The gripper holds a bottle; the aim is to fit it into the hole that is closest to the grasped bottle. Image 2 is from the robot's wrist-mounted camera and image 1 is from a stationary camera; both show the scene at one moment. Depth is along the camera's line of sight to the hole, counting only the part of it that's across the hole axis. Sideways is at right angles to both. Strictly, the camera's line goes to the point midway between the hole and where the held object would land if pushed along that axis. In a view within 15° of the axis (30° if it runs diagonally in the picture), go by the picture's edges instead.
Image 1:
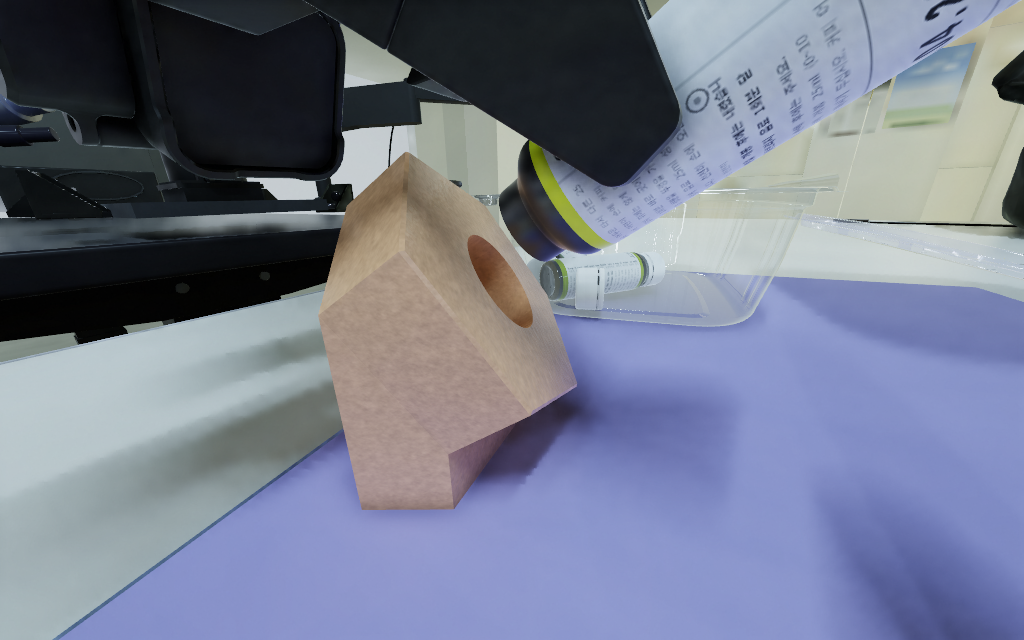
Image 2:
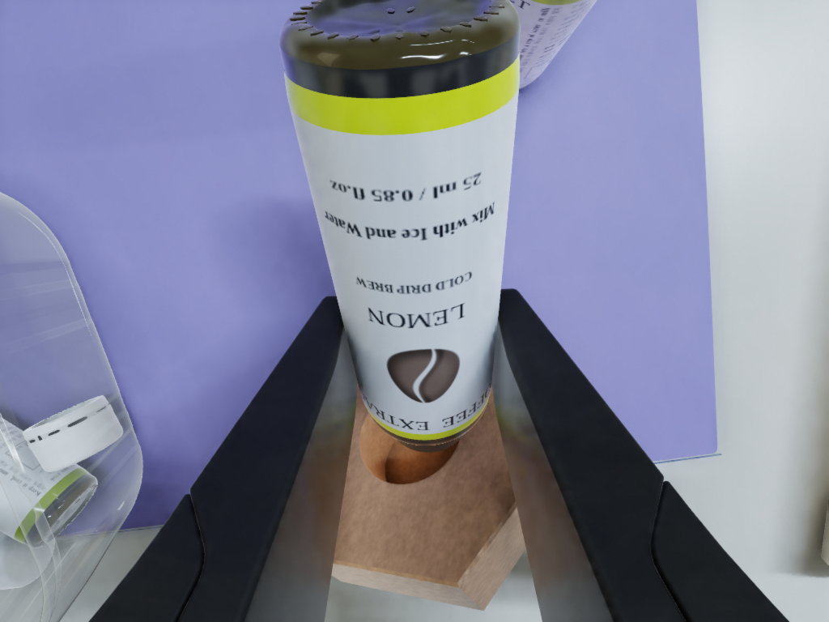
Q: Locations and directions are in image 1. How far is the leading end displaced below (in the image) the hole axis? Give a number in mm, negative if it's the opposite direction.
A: -7

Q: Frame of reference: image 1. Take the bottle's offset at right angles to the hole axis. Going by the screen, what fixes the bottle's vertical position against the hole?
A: Bring it lower

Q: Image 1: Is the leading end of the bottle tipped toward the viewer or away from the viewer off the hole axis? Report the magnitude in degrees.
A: 15.5° away

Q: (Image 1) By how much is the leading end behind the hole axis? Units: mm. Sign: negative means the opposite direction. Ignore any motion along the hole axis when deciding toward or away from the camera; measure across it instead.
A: -8

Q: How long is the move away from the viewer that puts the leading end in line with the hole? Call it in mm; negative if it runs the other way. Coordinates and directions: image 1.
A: 8

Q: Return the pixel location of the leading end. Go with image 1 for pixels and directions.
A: [528, 225]

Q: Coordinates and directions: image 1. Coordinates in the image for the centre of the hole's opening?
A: [502, 280]

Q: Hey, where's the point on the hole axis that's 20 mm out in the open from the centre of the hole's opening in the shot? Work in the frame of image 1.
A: [576, 232]

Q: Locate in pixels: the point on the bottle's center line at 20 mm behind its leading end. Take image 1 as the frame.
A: [617, 157]

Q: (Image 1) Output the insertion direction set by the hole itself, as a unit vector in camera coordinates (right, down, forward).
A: [-0.81, 0.48, 0.34]

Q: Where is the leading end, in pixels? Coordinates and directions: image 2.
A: [428, 415]

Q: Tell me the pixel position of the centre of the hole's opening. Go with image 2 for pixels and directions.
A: [409, 430]

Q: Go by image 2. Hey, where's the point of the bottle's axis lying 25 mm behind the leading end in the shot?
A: [421, 330]

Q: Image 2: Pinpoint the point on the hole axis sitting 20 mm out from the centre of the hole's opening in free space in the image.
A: [375, 382]

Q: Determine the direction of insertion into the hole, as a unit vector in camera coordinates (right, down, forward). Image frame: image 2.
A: [0.33, 0.65, 0.68]

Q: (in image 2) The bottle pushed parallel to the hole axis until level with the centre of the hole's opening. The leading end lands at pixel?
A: [447, 445]

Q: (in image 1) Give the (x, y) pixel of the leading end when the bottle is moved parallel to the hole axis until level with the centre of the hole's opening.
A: [476, 261]
